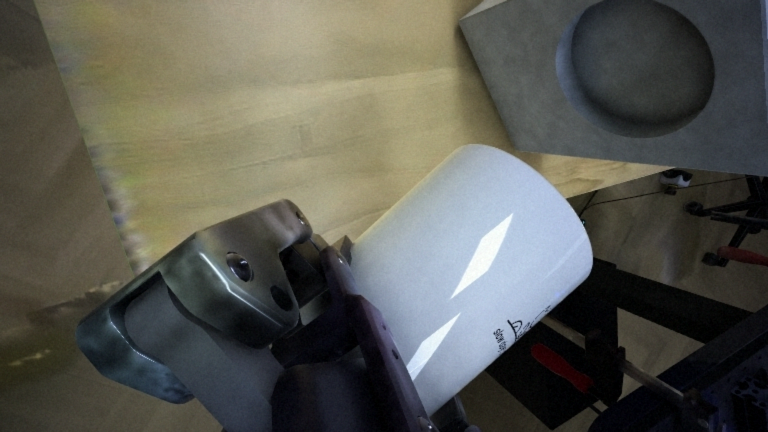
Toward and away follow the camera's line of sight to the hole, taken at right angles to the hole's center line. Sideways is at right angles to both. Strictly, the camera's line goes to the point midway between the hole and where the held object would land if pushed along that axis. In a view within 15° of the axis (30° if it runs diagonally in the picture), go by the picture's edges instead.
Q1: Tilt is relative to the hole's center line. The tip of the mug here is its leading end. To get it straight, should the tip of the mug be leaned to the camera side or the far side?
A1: Lean it 3.4° to the camera side.
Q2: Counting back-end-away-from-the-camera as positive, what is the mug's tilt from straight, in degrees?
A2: -3.4 degrees
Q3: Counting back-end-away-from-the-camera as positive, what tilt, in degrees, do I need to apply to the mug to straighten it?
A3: 3.4 degrees
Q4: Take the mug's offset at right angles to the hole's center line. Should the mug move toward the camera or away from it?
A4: away
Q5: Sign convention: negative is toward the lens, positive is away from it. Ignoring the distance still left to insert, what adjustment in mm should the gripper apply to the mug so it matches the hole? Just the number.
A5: 7.3
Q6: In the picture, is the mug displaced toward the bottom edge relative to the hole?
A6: Yes
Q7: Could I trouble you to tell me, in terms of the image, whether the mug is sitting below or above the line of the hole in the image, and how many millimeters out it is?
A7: Below, 14.1 mm
